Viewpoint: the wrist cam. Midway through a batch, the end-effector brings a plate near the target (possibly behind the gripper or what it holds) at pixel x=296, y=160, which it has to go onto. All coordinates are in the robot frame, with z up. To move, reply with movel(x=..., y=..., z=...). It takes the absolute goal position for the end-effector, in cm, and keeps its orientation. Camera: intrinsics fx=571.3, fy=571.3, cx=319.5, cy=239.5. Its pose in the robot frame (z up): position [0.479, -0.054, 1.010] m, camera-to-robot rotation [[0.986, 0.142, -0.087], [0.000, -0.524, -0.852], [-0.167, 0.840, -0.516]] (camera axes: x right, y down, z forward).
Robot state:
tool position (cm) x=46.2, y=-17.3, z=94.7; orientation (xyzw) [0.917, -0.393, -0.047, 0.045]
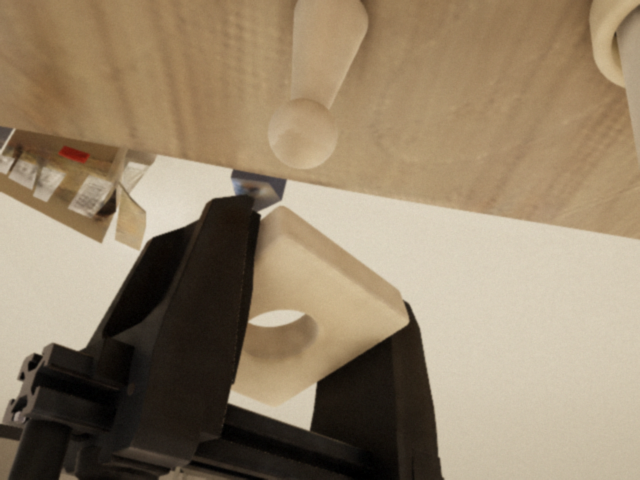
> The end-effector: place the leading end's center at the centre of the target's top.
movel(x=45.9, y=-17.4, z=90.3)

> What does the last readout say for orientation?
[0.917, -0.393, -0.047, 0.045]

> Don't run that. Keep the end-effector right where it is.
movel(x=46.2, y=-17.3, z=94.7)
